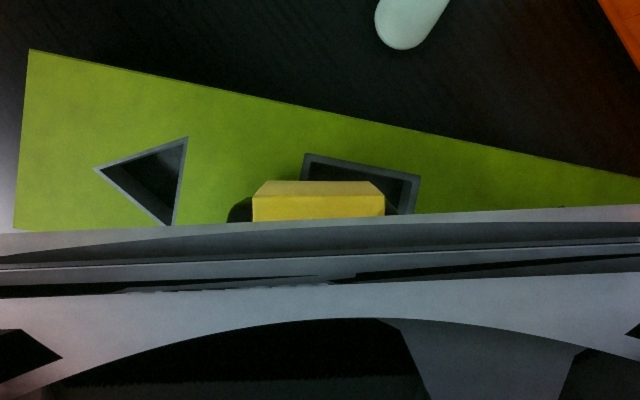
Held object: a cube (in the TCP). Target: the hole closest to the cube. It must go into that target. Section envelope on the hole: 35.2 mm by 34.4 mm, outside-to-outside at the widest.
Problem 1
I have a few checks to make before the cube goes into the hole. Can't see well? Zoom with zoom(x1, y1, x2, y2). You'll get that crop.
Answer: zoom(170, 60, 440, 330)
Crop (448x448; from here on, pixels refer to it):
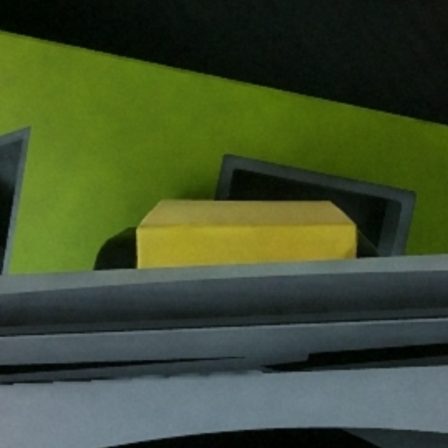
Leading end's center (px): (247, 283)
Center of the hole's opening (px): (301, 268)
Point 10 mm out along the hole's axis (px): (305, 279)
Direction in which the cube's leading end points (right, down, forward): [-0.01, -0.16, 0.99]
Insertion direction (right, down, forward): [0.00, -0.17, 0.98]

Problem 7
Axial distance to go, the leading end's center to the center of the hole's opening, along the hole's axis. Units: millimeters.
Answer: Unclear from nearly end-on: about 0 to 15 mm. A look from the side would help.
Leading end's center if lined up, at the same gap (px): (302, 271)
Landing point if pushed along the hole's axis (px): (247, 279)

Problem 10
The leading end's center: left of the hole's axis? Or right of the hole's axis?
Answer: Left

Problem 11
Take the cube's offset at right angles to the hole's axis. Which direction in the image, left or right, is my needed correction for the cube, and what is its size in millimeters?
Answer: Right, 10.9 mm

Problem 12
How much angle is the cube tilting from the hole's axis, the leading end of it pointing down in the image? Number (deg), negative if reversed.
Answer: +1

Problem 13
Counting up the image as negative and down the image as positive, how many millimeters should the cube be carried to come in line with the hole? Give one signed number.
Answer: -2.3 mm

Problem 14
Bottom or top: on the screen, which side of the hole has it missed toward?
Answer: bottom

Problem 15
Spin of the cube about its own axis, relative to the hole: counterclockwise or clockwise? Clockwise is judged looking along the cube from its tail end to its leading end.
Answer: Counterclockwise

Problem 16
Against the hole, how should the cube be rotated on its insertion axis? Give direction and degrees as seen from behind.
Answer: Clockwise 11°
